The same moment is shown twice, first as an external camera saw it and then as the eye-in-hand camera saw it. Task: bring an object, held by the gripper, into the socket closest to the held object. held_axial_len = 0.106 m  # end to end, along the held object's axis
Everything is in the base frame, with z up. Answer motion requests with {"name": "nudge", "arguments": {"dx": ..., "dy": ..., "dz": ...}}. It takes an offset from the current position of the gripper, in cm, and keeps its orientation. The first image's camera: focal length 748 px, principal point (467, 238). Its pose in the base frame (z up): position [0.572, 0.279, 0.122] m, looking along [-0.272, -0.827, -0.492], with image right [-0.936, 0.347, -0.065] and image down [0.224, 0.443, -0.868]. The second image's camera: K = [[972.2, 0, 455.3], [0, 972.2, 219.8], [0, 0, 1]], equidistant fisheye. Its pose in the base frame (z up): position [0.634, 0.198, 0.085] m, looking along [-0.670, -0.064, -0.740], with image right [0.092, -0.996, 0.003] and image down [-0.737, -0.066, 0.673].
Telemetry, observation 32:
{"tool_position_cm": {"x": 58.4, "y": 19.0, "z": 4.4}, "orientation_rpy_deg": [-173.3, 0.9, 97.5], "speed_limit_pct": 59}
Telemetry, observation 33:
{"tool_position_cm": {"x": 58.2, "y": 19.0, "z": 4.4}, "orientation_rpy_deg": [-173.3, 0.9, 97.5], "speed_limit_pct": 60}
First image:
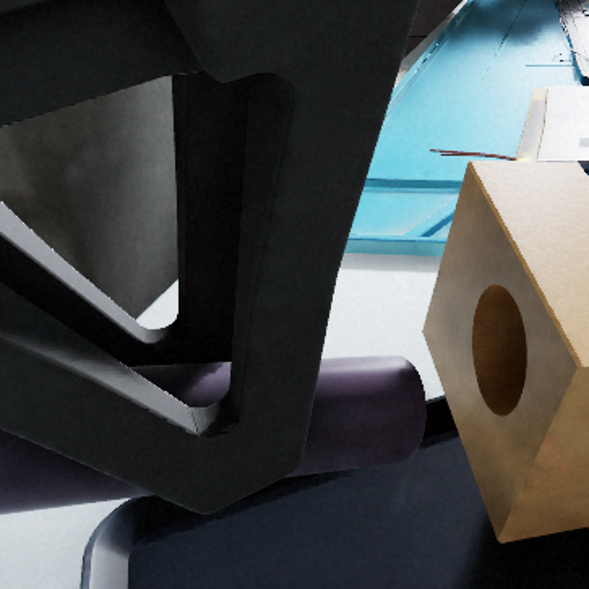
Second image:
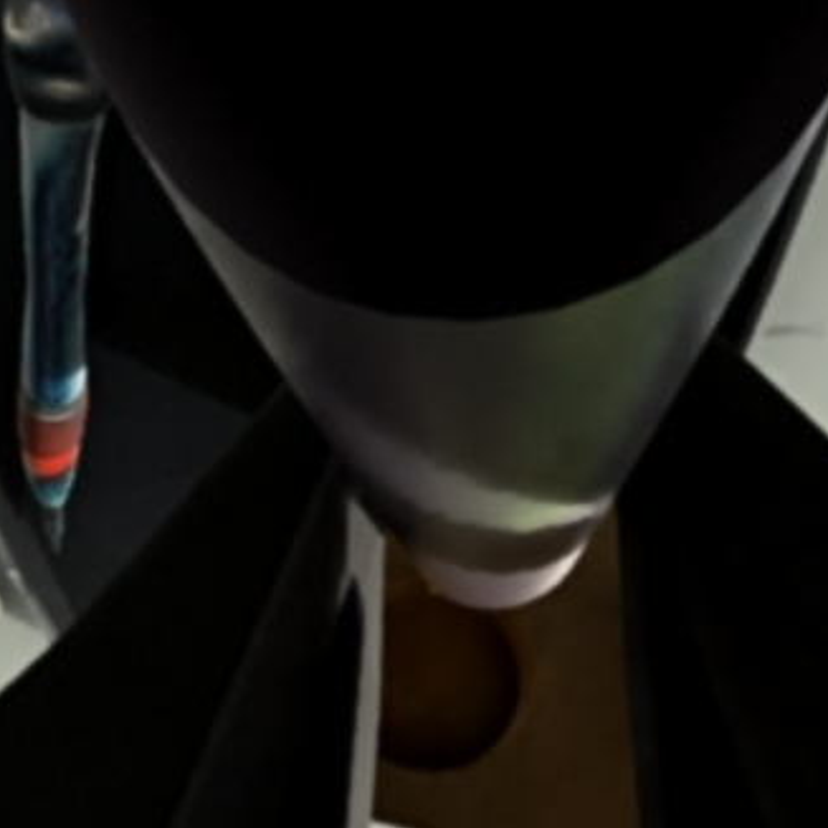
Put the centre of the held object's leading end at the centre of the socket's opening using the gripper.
{"name": "nudge", "arguments": {"dx": -1.5, "dy": 0.4, "dz": 1.0}}
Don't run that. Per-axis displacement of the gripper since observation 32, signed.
{"x": -0.2, "y": 0.0, "z": 0.0}
